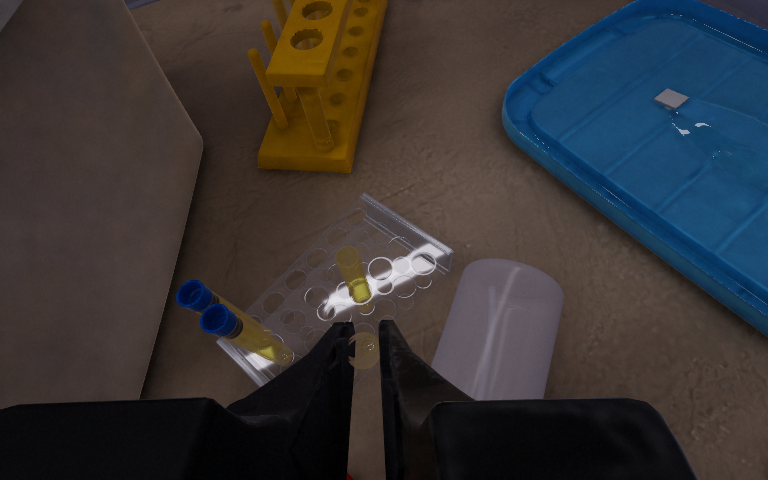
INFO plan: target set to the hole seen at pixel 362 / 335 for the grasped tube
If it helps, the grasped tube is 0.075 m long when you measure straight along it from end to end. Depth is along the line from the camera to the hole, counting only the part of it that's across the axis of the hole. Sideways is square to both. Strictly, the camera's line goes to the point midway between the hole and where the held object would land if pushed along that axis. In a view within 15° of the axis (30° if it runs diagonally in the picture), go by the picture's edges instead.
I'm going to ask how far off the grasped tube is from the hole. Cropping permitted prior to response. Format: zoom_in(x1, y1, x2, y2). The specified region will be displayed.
zoom_in(330, 310, 430, 410)
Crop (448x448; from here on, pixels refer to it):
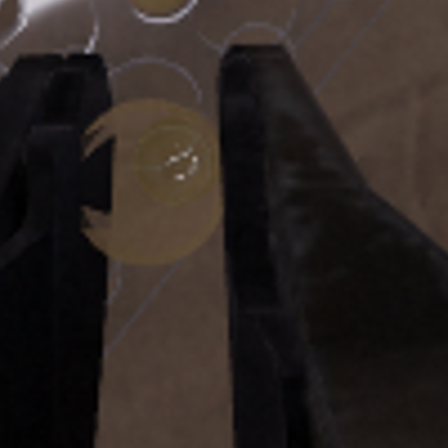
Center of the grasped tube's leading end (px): (179, 159)
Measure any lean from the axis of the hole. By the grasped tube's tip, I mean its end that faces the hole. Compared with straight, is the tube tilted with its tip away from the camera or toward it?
It's tilted with its tip away from the camera.
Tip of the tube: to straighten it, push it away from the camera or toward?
Toward
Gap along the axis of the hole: 11.1 mm
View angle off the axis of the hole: 17.1 deg
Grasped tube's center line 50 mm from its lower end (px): (162, 171)
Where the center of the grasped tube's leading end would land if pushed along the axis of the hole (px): (189, 181)
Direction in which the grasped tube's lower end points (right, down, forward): [0.00, 0.24, 0.97]
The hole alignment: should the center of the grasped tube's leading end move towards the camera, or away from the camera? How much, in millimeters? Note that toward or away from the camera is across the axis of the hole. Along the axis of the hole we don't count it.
Away, 10.1 mm
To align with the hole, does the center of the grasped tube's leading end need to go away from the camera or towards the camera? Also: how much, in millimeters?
Away, 10.1 mm
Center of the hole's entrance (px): (146, 113)
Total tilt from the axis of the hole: 15.8 deg
